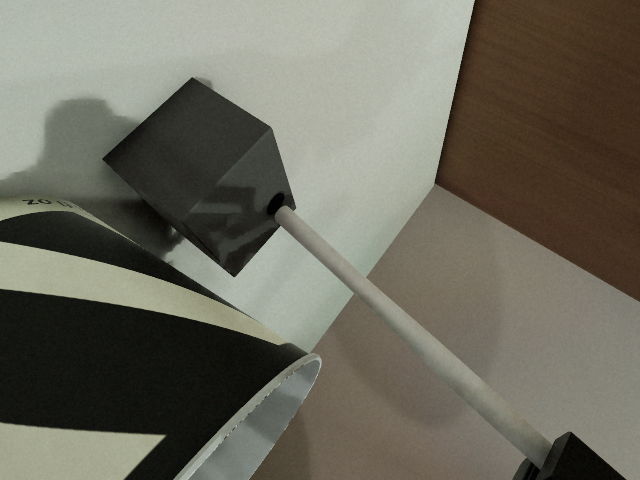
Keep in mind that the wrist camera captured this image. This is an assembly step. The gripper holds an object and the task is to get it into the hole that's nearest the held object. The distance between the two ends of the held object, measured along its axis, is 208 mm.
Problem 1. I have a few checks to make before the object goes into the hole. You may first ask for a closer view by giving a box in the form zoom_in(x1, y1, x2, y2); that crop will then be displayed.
zoom_in(250, 170, 350, 270)
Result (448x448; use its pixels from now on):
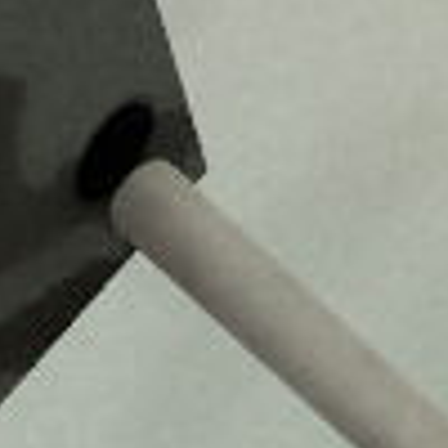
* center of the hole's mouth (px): (113,152)
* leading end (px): (141,195)
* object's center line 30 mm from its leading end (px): (372,407)
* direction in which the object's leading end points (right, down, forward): [-0.67, -0.61, 0.42]
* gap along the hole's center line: 5 mm
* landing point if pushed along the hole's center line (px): (100,165)
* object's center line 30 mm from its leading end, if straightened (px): (407,384)
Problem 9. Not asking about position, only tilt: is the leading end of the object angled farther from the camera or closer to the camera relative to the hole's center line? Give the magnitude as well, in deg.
farther, 7.3 deg
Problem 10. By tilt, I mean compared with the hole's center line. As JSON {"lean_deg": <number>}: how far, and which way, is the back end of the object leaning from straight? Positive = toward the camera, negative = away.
{"lean_deg": 7.3}
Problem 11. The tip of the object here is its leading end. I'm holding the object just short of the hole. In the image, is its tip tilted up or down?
Up
